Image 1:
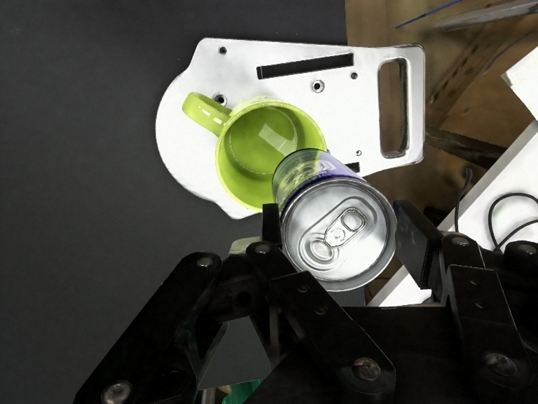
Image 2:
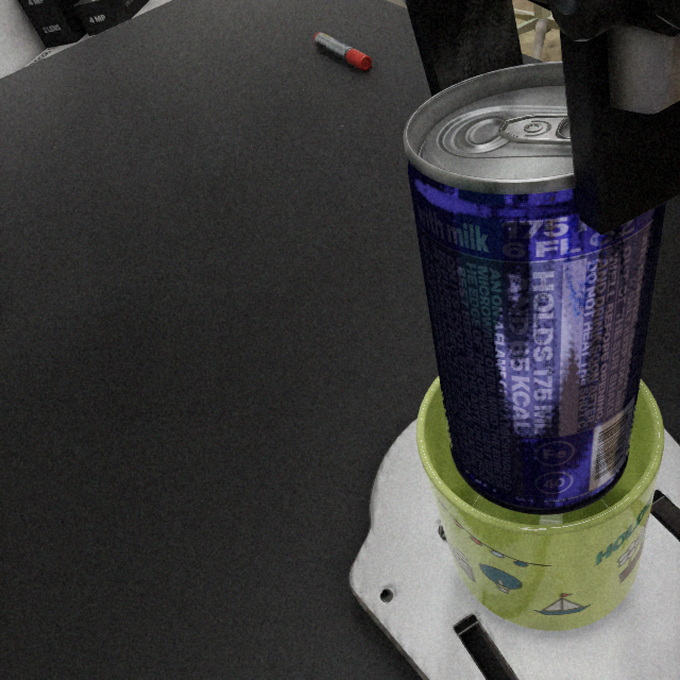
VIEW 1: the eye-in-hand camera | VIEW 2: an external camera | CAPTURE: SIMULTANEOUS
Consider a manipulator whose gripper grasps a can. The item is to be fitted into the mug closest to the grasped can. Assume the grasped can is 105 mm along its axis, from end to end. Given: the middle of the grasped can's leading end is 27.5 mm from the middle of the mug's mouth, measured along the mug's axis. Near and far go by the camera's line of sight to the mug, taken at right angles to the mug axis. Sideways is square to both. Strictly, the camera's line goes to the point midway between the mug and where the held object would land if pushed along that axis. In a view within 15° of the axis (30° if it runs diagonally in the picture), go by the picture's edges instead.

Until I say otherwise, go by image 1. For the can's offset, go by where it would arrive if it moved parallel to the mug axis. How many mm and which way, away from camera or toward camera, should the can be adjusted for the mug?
21.4 mm toward the camera.
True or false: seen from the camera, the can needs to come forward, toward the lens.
True
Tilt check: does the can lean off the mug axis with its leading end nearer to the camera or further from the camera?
Further
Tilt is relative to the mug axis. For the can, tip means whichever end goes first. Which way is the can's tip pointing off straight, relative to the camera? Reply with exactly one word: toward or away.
away
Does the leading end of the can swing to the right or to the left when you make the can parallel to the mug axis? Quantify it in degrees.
Left, 1°
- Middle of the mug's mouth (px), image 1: (271, 160)
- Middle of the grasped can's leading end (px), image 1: (308, 185)
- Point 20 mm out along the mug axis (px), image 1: (274, 166)
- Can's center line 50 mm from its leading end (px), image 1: (319, 204)
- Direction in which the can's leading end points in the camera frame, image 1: [-0.02, -0.26, 0.97]
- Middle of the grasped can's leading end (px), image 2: (535, 440)
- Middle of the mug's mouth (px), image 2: (533, 421)
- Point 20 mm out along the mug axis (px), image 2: (530, 387)
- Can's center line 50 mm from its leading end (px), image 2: (534, 318)
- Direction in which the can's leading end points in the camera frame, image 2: [0.21, 0.73, 0.66]
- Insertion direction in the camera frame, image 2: [0.25, 0.66, 0.70]
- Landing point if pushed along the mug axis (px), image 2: (538, 486)
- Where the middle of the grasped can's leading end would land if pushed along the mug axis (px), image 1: (302, 174)
